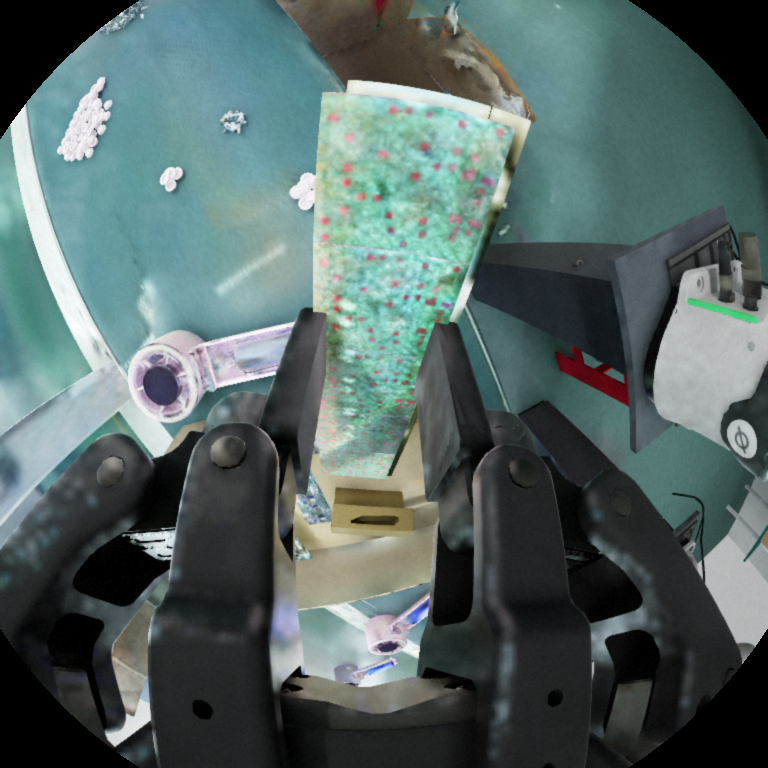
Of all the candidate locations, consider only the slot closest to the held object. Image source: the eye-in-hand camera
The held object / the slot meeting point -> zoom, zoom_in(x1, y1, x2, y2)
zoom_in(190, 250, 490, 550)
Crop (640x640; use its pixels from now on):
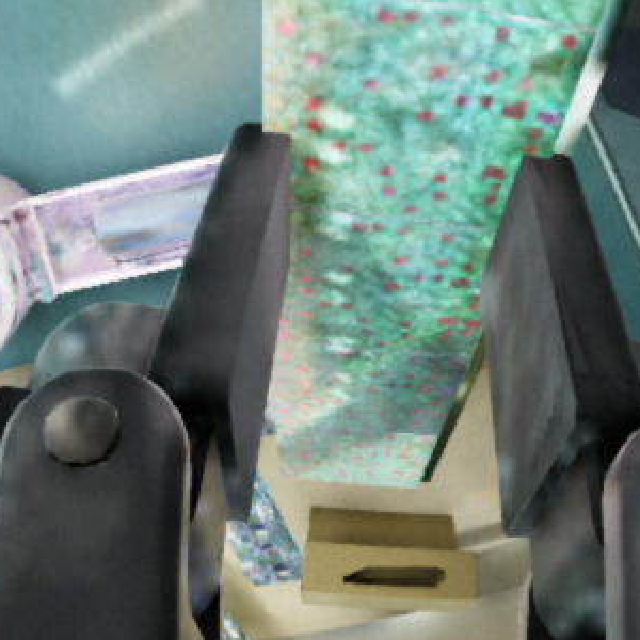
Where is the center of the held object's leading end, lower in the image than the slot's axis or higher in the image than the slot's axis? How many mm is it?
higher, 1 mm
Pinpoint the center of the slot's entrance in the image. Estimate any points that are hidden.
[394, 575]
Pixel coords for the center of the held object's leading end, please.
[355, 476]
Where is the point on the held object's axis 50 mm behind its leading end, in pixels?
[377, 362]
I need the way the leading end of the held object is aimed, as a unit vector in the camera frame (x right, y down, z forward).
[-0.14, 0.61, 0.78]
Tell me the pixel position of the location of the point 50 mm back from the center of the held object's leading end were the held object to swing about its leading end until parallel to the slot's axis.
[374, 367]
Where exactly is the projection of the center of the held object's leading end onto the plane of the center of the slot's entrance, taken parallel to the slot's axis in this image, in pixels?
[339, 570]
